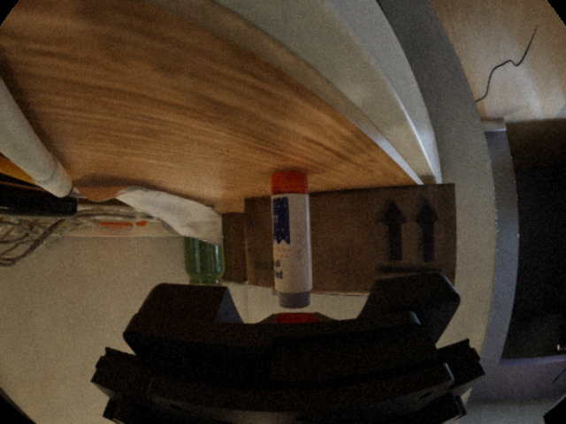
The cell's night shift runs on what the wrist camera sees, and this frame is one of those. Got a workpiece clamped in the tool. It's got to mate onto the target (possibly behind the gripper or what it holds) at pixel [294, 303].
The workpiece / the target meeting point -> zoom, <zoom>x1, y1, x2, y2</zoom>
<zoom>250, 280, 350, 380</zoom>
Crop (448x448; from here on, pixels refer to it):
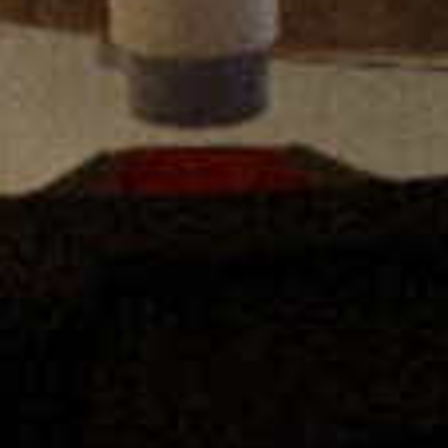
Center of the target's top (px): (197,105)
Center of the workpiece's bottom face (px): (201,148)
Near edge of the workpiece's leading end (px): (201,151)
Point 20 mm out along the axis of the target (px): (198,220)
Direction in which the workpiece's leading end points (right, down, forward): [0.00, -0.92, 0.39]
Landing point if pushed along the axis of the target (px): (200,105)
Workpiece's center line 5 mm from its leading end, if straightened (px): (201,177)
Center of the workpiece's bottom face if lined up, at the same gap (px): (197,148)
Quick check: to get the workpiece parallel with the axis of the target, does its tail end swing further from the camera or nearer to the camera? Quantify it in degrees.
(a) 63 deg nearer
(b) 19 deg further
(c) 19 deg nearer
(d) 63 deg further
b
